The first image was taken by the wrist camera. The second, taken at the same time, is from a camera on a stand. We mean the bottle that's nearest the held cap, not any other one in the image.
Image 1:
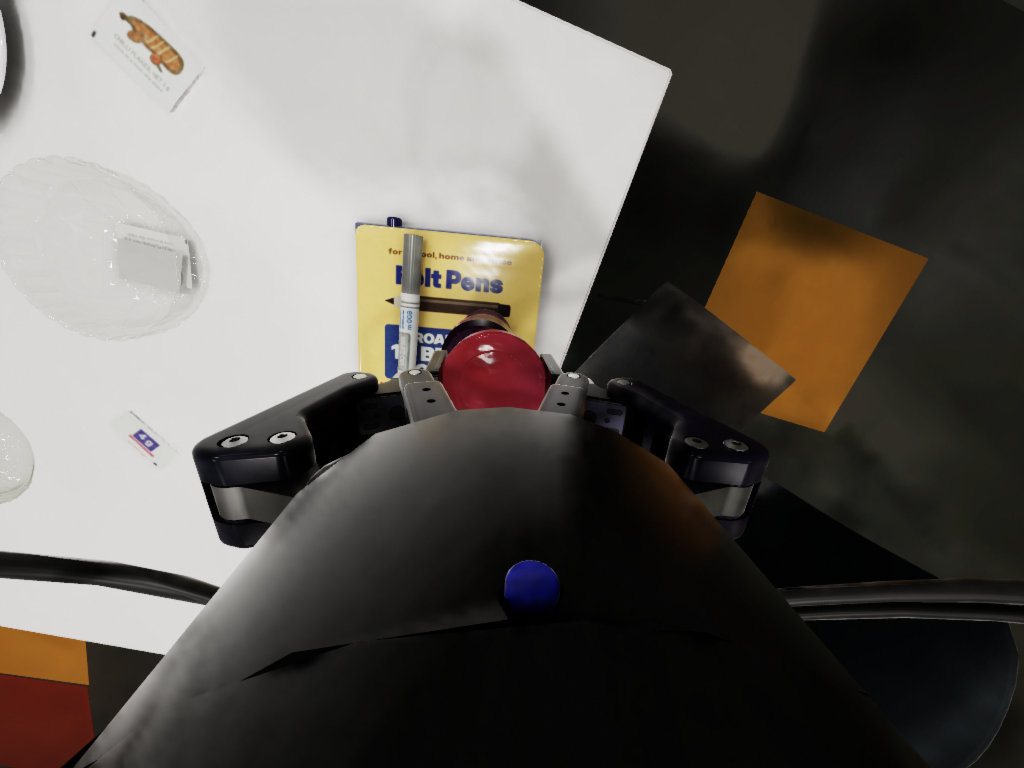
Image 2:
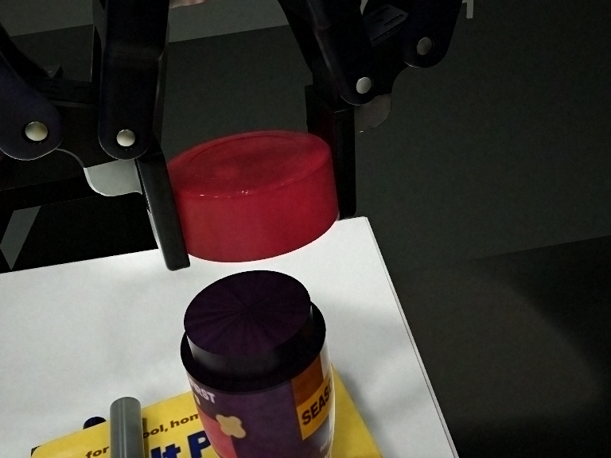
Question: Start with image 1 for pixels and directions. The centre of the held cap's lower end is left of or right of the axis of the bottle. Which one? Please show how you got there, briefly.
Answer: Leading end at (493, 378), bottle at (479, 363)
Gap along the axis ≈ 32.1 mm
Pushed straight on, it lands at (493, 363)
Its miss has a component of 14.6 px right
Scale that way ≈ 1.67 px/mm
Offset = 14.6 / 1.67 = 8.7 mm
Answer: right
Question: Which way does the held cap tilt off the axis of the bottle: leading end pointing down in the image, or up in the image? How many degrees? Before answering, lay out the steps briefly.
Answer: Leading end at (493, 378)
20 mm back along its center line: (493, 386)
If it were straight, that would be at (492, 390)
The difference has a component of 3.7 px up in the image
At about 2.1 px/mm, that's 3.7 / 2.1 = 1.8 mm
Its rear end leans asin(1.8 / 20) = 5° that way, so its leading end points down in the image
Answer: 5 degrees down
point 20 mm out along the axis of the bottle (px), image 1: (477, 371)
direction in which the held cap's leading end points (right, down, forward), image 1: [-0.06, -0.20, 0.98]
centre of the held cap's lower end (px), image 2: (257, 219)
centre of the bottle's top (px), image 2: (247, 309)
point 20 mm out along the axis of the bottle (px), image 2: (236, 260)
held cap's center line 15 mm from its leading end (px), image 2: (248, 174)
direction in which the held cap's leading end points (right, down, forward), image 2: [0.14, 0.88, 0.46]
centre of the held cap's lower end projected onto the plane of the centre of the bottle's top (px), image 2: (272, 300)
